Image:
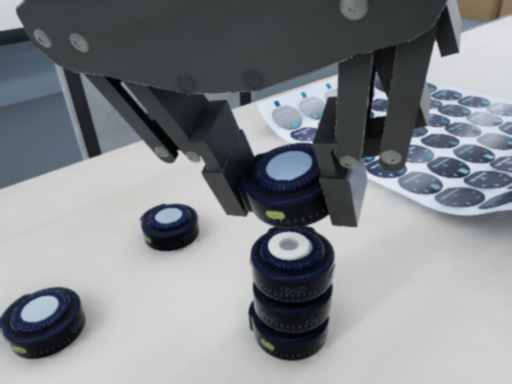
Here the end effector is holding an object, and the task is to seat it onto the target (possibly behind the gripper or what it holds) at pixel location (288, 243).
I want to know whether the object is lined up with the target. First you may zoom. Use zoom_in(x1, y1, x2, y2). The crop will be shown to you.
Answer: zoom_in(230, 130, 380, 280)
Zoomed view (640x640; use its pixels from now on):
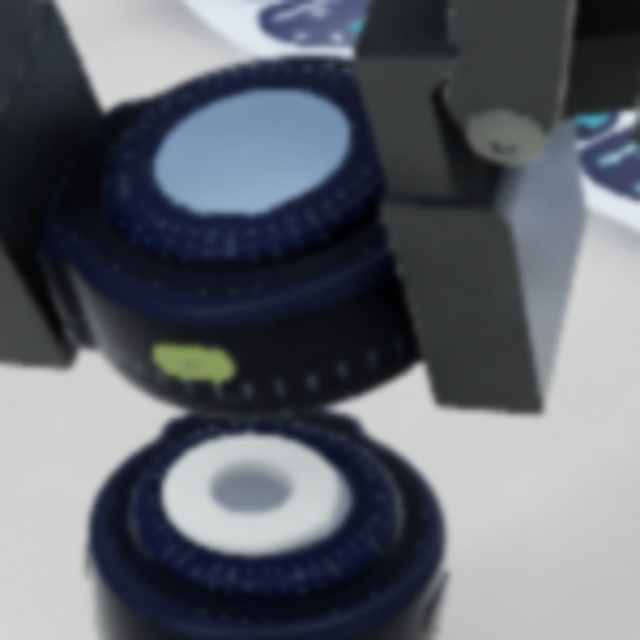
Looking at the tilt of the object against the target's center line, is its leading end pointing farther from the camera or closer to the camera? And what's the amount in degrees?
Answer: 9° farther
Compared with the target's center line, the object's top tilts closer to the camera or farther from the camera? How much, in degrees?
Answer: 9° closer
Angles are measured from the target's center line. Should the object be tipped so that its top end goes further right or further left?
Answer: right
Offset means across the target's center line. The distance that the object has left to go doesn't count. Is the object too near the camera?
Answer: Yes
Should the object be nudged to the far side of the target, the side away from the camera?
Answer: Yes
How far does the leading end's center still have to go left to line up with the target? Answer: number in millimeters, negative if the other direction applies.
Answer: 1.9
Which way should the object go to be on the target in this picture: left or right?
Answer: left
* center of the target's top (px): [250, 484]
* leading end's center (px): [272, 278]
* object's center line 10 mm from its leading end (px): [245, 172]
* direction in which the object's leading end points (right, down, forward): [0.25, 0.75, 0.62]
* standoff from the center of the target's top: 20.4 mm
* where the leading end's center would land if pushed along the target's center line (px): [274, 495]
